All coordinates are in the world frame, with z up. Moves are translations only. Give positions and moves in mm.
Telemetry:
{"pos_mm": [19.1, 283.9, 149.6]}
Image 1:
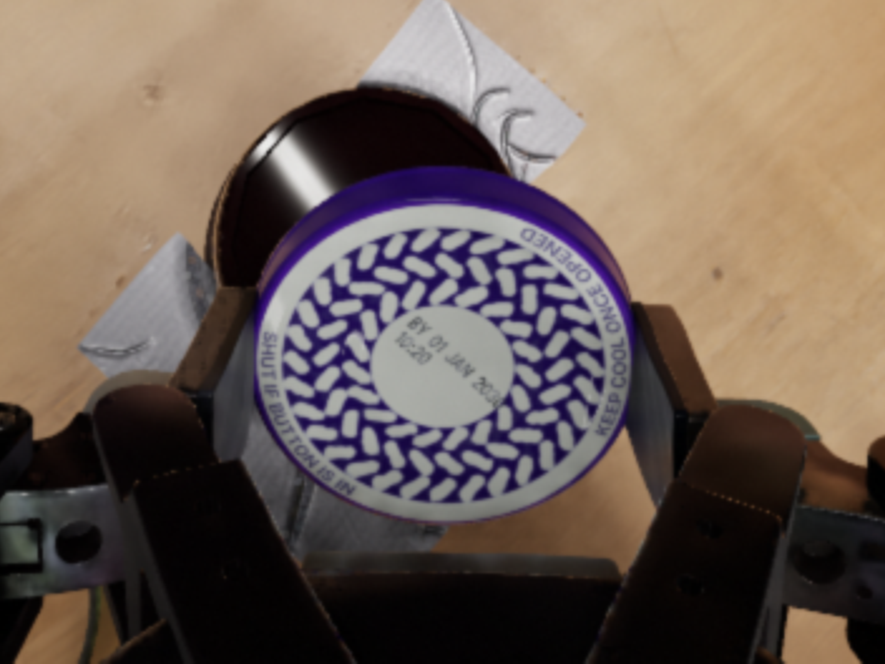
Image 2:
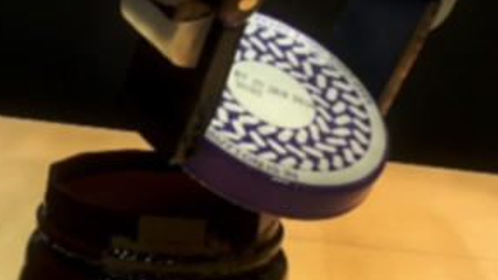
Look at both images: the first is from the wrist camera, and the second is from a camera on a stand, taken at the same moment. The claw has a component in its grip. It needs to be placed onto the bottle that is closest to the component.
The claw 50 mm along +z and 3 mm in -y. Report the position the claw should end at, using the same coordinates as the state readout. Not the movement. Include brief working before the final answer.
Now at [19.1, 283.9, 149.6]
Move by [0.0, -3.0, 50.0]
x: 19.1 + 0.0 = 19.1
y: 283.9 - 3.0 = 280.9
z: 149.6 + 50.0 = 199.6
Final answer: [19.1, 280.9, 199.6]
